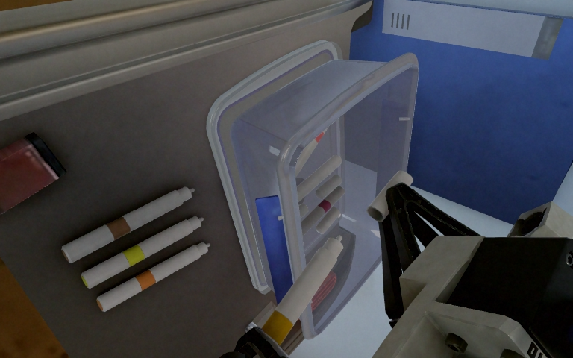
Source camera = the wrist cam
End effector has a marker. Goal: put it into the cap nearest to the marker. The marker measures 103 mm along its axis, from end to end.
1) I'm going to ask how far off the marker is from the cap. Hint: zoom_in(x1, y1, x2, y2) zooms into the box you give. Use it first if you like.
zoom_in(260, 140, 400, 280)
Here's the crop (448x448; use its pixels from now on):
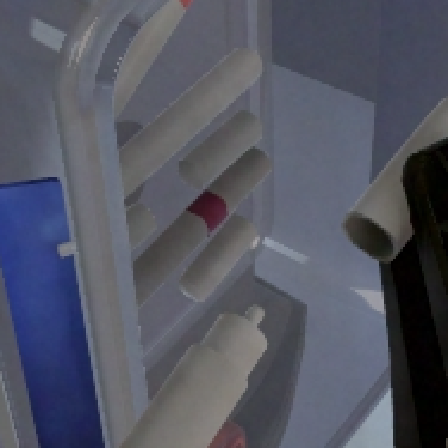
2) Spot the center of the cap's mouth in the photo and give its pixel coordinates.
(369, 237)
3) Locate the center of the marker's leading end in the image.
(259, 307)
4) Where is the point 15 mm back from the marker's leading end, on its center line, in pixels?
(218, 367)
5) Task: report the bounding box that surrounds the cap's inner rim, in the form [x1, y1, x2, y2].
[345, 216, 393, 257]
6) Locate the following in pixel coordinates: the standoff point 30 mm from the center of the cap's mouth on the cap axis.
(283, 345)
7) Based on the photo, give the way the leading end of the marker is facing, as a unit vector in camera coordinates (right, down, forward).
[0.58, -0.65, 0.50]
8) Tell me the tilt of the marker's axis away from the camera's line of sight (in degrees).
62
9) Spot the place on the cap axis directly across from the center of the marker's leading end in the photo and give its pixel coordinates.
(288, 338)
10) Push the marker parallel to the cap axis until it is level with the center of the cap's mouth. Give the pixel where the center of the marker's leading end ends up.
(342, 207)
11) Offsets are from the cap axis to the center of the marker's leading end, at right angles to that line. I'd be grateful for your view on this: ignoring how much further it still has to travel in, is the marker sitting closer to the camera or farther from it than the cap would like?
closer
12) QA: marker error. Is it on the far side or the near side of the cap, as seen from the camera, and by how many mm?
Near side, 2.4 mm
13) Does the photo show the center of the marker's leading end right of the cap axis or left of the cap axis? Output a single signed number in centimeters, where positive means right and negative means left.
-0.77
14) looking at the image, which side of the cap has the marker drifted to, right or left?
left
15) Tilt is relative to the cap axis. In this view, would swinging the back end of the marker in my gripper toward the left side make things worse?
No
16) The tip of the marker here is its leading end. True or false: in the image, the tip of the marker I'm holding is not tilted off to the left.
False
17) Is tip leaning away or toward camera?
away
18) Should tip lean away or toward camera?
toward
